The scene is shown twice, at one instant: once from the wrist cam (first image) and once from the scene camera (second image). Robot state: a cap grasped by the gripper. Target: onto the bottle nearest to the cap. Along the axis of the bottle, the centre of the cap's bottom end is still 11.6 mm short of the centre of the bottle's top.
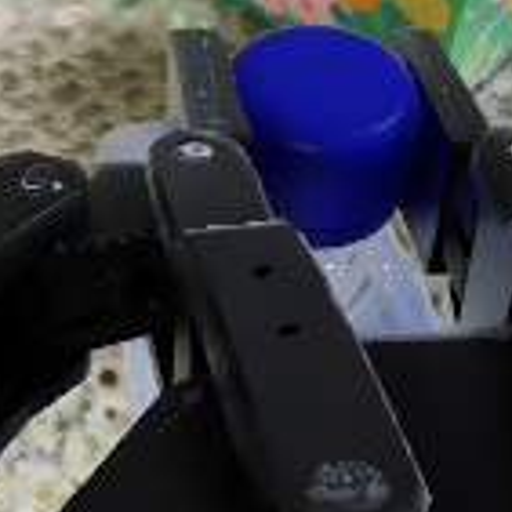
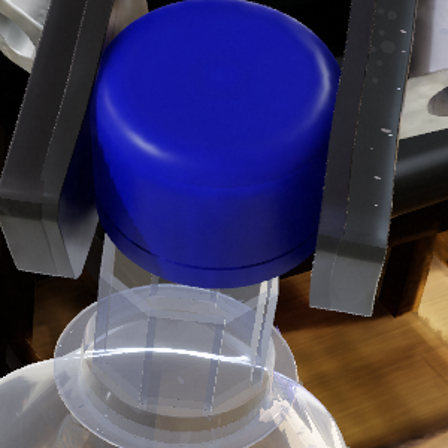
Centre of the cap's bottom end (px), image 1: (307, 178)
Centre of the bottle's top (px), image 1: (312, 216)
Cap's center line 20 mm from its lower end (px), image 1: (323, 79)
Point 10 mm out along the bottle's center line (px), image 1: (318, 185)
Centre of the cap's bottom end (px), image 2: (216, 192)
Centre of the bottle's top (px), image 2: (191, 260)
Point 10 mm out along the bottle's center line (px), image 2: (200, 198)
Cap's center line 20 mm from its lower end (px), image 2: (220, 79)
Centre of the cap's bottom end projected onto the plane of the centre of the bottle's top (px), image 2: (205, 265)
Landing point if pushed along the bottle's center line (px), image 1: (300, 215)
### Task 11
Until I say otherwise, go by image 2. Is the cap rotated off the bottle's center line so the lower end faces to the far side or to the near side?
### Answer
Far side
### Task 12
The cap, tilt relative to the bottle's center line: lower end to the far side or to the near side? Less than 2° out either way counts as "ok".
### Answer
Far side
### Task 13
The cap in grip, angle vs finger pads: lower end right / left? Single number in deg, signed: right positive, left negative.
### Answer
-1
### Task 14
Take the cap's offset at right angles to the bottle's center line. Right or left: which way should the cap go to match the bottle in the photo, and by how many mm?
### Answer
Left, 1.8 mm
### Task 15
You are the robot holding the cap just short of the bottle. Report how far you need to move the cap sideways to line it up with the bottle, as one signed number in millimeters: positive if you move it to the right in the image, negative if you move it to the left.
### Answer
-1.8 mm
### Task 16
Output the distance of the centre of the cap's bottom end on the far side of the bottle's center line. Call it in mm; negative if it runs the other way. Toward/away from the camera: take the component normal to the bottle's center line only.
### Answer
-0.5
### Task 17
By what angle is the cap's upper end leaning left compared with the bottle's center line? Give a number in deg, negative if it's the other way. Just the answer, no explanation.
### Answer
4
